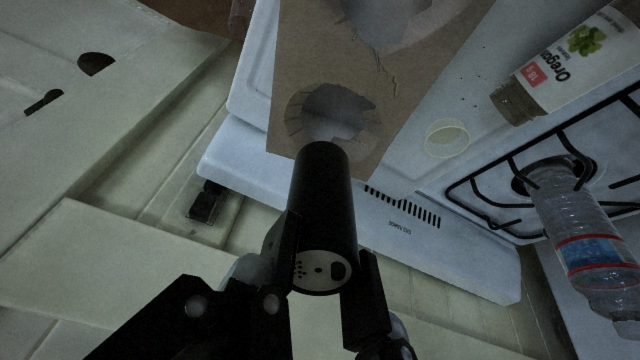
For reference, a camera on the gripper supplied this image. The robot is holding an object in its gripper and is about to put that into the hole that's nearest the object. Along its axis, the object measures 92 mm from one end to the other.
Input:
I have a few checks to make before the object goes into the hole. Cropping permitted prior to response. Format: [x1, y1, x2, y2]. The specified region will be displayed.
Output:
[160, 50, 470, 360]
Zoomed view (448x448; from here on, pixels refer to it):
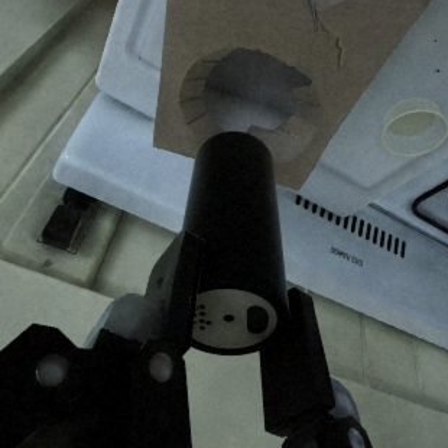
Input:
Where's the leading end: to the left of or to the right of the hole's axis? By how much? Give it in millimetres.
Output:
left, 2 mm
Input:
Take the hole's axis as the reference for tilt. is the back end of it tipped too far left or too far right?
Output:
right
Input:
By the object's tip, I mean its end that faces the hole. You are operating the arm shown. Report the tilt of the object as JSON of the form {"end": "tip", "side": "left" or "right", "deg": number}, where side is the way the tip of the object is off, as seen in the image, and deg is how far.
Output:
{"end": "tip", "side": "left", "deg": 5.8}
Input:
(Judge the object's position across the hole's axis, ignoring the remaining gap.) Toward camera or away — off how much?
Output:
3 mm away from the camera.
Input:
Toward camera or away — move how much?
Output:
3 mm toward the camera.
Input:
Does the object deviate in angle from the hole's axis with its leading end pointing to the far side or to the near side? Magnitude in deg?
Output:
far side, 17.6°
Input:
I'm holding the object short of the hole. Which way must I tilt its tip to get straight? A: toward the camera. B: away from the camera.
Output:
A
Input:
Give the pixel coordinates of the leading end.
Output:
(233,166)
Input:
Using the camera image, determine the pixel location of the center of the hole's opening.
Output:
(249,113)
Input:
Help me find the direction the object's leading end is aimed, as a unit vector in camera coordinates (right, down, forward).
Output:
[0.03, -0.56, 0.83]
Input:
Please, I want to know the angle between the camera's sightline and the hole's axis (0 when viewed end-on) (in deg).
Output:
39.2°
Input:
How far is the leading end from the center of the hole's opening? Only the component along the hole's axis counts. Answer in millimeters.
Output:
40 mm
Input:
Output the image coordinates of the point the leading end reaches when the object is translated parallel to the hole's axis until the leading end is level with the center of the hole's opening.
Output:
(245,117)
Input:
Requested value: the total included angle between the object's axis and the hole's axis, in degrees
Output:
18.5°
